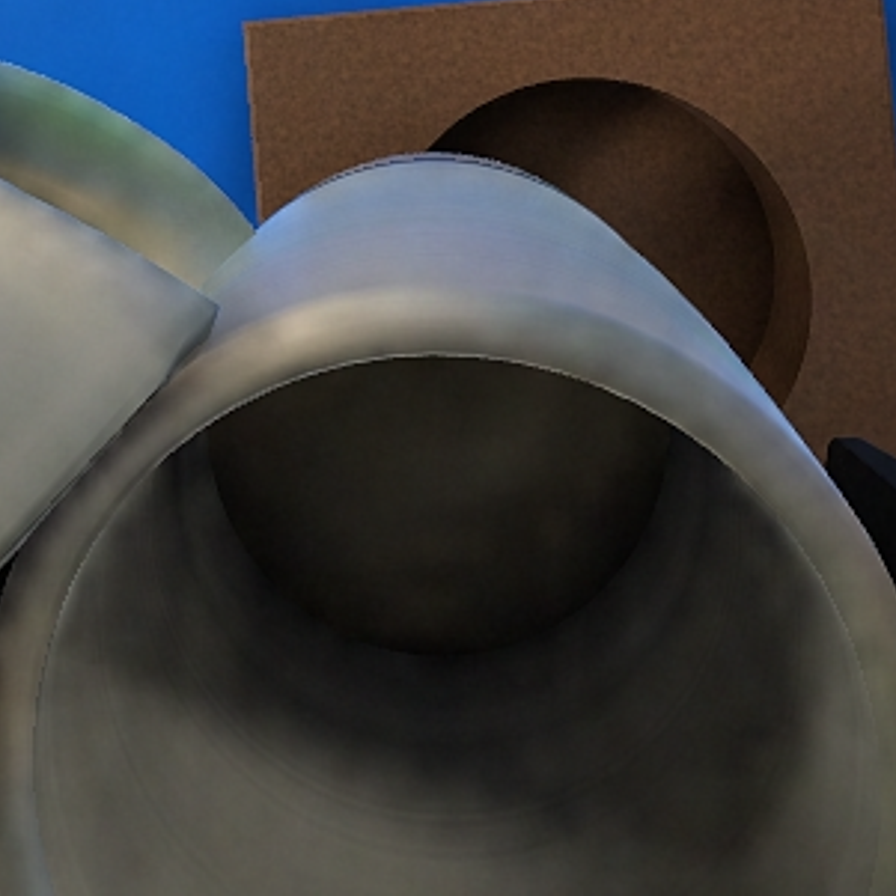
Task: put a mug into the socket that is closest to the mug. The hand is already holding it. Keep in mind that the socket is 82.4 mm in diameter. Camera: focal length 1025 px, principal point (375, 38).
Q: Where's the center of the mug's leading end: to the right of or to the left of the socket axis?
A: Left
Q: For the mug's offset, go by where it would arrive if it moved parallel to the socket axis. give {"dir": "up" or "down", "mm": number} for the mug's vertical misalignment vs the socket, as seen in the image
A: {"dir": "down", "mm": 11.7}
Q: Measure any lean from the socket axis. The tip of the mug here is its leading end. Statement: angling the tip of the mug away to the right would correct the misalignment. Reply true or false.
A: true
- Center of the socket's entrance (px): (589, 291)
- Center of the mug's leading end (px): (434, 384)
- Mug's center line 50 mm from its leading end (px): (444, 503)
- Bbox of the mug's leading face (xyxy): [205, 153, 666, 618]
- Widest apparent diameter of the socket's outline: 441 px
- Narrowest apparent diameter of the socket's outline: 422 px
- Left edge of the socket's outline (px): (376, 286)
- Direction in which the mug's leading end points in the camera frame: [0.03, 0.04, 1.00]
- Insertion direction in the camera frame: [0.11, 0.02, 0.99]
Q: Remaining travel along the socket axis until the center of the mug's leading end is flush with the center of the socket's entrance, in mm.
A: Hard to tell from nearly end-on: probably 11 to 33 mm. A side view would help.
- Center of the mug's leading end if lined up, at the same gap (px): (601, 321)
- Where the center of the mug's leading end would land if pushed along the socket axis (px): (440, 348)
